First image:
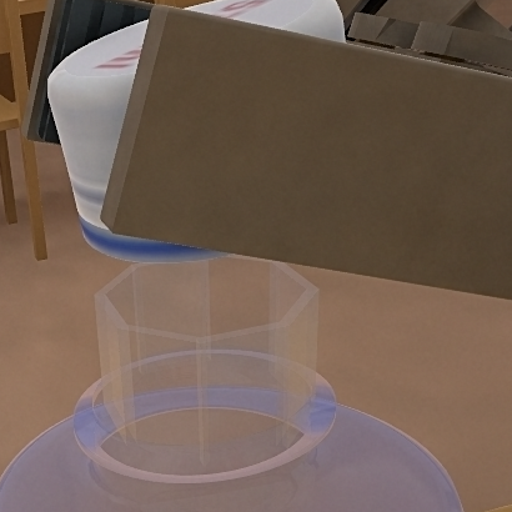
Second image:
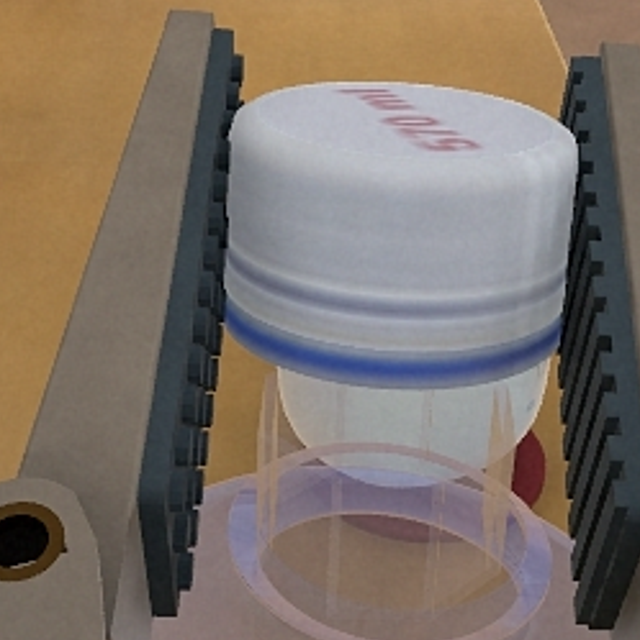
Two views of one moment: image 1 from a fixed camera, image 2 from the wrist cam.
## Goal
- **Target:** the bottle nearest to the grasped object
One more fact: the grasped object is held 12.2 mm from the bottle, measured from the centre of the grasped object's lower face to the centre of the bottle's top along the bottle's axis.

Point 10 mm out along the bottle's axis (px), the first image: (201, 220)
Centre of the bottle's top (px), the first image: (203, 292)
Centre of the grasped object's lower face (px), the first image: (216, 200)
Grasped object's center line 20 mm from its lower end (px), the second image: (406, 126)
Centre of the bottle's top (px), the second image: (386, 408)

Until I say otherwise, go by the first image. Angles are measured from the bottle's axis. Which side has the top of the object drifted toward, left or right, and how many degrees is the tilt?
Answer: Left, 9°

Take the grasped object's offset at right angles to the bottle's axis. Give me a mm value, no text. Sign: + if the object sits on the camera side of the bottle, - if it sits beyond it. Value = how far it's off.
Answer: -0.8

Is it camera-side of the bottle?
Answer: No.
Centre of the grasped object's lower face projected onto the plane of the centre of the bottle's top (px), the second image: (387, 419)
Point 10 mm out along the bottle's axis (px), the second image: (391, 327)

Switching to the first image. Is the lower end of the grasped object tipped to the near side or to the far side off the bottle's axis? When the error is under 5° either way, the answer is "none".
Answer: none
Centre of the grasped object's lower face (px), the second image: (393, 320)
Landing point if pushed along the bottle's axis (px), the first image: (217, 289)
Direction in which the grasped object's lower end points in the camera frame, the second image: [-0.09, 0.94, 0.34]
